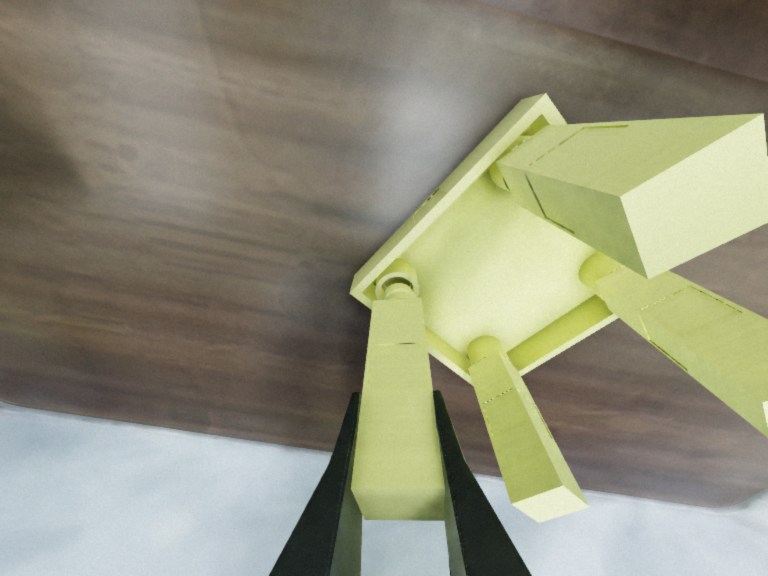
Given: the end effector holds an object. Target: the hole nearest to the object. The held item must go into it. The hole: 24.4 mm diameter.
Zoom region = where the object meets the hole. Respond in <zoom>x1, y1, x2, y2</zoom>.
<zoom>310, 210, 480, 380</zoom>
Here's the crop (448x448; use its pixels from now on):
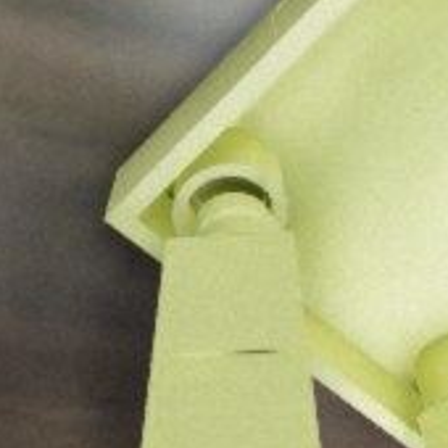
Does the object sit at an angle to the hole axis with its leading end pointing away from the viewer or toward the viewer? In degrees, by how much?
5° toward
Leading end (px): (233, 222)
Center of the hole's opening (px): (229, 215)
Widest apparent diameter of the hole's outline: 89 px
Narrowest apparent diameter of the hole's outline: 77 px
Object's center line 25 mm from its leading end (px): (233, 282)
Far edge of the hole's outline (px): (230, 253)
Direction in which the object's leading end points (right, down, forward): [0.04, -0.57, 0.82]
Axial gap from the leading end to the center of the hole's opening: 4.0 mm
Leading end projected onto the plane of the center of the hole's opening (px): (233, 214)
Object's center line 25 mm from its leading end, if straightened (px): (235, 274)
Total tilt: 6°
